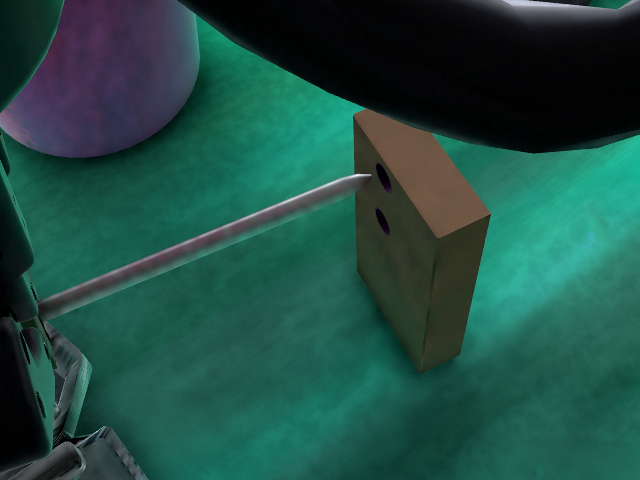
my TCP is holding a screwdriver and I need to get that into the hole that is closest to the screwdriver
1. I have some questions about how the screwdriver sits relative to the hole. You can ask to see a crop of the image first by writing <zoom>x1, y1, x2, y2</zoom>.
<zoom>290, 110, 430, 250</zoom>
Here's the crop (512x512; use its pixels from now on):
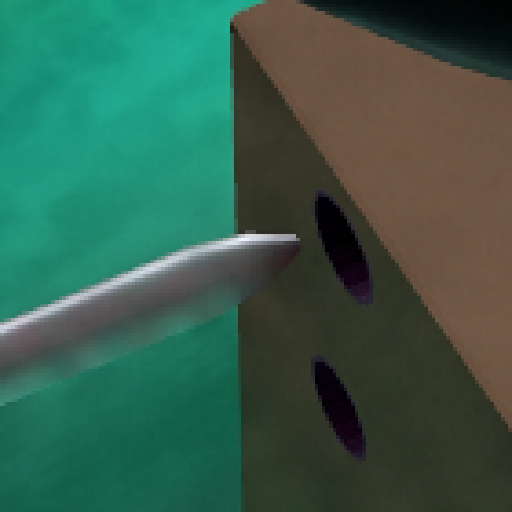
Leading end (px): (298, 242)
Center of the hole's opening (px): (342, 248)
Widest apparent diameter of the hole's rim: 115 px
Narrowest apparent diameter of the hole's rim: 33 px
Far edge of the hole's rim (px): (327, 254)
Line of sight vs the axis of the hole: 73°
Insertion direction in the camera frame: [0.89, -0.41, 0.20]
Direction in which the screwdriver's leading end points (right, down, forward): [0.92, -0.38, 0.07]
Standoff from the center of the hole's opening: 3 mm
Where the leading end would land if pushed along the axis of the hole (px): (330, 228)
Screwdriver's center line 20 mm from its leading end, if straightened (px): (62, 348)
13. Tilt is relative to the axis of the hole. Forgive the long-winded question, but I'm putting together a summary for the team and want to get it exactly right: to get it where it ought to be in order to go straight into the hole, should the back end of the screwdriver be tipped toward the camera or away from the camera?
Toward
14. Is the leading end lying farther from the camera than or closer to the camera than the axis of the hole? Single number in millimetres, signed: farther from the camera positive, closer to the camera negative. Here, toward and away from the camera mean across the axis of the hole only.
1
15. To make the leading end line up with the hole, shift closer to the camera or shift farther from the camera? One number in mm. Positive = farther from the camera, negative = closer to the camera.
-1
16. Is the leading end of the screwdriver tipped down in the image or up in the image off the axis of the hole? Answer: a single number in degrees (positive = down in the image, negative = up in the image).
2
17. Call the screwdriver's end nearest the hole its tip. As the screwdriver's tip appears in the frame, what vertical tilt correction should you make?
Tip tilted up
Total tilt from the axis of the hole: 8°
